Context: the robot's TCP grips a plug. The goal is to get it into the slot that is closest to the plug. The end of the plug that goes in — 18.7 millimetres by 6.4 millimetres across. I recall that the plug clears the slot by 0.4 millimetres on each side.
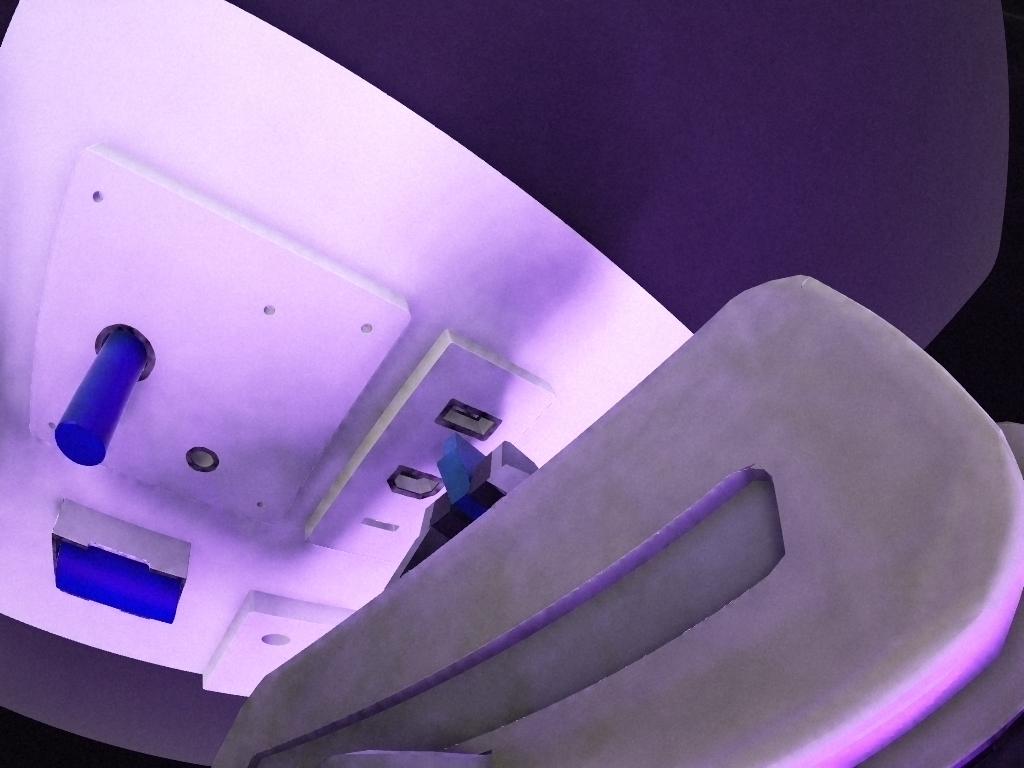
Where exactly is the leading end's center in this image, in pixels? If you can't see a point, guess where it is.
[468, 452]
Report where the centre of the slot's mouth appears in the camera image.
[469, 421]
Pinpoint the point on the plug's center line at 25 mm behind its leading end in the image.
[472, 501]
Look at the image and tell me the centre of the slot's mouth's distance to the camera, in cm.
17.7 cm
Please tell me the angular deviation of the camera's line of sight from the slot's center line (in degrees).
44°
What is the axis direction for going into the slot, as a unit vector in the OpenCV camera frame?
[-0.29, -0.60, 0.75]
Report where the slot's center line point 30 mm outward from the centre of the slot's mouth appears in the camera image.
[491, 482]
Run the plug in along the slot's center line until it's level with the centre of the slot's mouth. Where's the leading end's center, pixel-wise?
[460, 428]
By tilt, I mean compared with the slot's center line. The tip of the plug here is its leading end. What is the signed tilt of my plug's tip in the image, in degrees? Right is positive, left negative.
7°
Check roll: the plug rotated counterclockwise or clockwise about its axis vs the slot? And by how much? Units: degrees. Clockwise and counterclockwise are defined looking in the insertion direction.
Clockwise, 11°
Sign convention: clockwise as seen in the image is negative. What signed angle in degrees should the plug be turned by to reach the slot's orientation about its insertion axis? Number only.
11
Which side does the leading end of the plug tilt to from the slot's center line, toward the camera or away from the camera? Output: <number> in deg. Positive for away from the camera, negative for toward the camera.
11
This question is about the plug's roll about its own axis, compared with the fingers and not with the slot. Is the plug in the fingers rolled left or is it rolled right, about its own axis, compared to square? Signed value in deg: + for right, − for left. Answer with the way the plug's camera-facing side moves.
3
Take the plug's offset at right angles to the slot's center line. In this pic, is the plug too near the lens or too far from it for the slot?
Too far
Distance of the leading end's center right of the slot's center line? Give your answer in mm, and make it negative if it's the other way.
-4.0
